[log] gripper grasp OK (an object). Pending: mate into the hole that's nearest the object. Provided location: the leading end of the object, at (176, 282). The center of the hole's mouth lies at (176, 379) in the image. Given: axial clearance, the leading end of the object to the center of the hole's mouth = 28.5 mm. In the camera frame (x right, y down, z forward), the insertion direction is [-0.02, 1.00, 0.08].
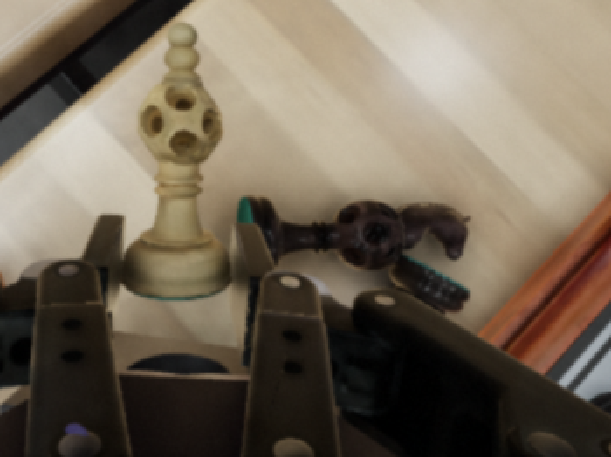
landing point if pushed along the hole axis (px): (174, 386)
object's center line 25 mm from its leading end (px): (177, 188)
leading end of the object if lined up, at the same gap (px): (178, 277)
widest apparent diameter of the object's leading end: 112 px
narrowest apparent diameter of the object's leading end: 39 px
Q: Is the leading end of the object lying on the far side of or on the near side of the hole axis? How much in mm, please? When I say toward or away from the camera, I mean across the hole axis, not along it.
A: 3.9 mm to the near side
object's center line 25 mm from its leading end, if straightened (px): (177, 188)
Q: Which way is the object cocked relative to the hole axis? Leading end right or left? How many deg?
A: 0°
